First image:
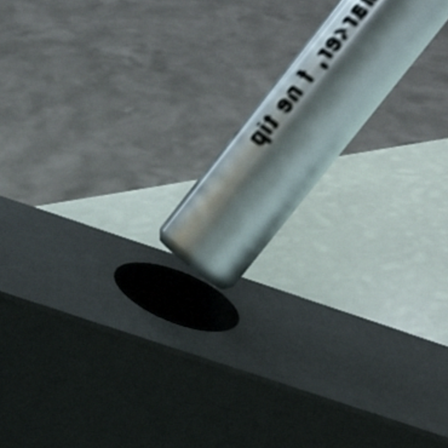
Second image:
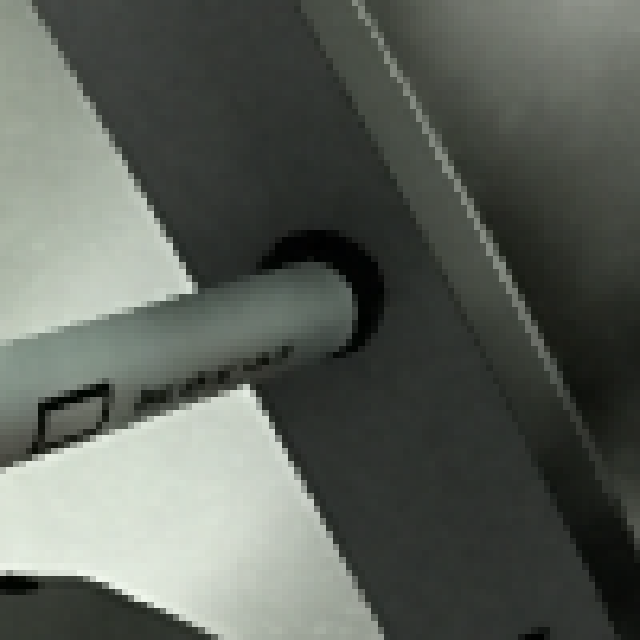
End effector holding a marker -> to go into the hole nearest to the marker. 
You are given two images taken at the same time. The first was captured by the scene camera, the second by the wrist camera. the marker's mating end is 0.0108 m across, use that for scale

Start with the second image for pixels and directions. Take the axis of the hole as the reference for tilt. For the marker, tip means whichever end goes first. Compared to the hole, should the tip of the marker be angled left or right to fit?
Left.
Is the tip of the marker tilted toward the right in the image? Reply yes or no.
yes
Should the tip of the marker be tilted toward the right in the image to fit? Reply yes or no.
no
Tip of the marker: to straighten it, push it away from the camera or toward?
Toward
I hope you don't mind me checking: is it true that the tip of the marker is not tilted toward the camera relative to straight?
Yes
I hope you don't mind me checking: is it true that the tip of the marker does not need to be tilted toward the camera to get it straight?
No
